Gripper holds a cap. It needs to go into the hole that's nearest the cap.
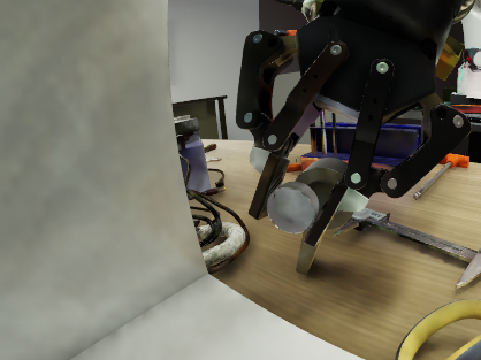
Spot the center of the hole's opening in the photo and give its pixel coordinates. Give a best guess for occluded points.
[322, 199]
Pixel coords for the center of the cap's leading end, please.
[296, 203]
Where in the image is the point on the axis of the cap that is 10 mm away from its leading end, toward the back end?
[290, 210]
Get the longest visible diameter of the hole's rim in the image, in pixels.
41 px
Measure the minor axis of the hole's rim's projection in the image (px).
37 px
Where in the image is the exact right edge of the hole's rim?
[342, 201]
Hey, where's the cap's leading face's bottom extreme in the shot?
[298, 224]
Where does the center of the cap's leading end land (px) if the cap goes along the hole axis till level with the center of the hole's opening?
[313, 184]
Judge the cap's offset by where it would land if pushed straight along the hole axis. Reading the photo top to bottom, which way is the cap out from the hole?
Toward the top
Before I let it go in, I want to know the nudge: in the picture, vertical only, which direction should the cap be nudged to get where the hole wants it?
Down
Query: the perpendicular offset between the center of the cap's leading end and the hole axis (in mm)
13.0 mm
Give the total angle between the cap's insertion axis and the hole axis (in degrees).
0 deg
